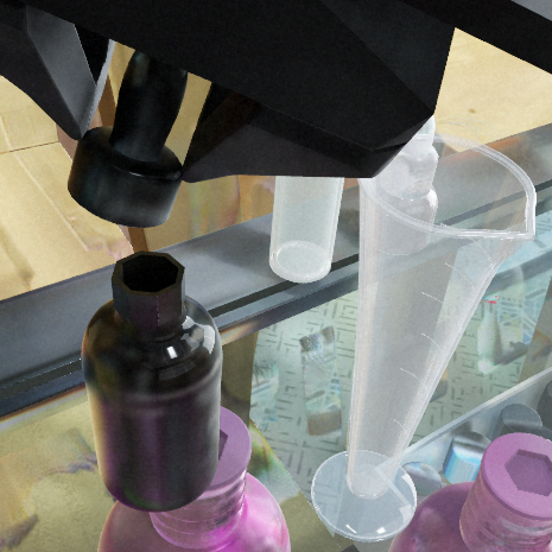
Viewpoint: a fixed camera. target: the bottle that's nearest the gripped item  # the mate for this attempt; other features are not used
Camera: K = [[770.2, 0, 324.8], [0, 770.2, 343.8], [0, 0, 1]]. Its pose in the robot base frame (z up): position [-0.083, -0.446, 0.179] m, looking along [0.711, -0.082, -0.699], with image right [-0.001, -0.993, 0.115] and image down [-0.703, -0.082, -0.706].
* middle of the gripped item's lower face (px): [118, 202]
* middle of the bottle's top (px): [148, 272]
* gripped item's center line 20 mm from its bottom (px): [144, 117]
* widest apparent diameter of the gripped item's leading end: 107 px
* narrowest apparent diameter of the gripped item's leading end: 48 px
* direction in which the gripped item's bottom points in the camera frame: [-0.40, 0.75, 0.53]
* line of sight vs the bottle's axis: 50°
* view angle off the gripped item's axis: 62°
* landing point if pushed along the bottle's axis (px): [124, 273]
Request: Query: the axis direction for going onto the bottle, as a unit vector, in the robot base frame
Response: [0.00, 0.00, -1.00]
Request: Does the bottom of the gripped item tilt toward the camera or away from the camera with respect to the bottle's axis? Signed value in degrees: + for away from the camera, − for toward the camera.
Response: -5
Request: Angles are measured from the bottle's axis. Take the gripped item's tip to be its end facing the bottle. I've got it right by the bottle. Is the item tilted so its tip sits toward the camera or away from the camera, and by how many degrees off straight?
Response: Tip toward the camera, 5°
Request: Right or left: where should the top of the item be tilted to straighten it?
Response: left
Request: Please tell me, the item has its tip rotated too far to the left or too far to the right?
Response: Too far to the left.
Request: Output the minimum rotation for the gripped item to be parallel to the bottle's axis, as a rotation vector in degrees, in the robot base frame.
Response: [-17, -9, 0]
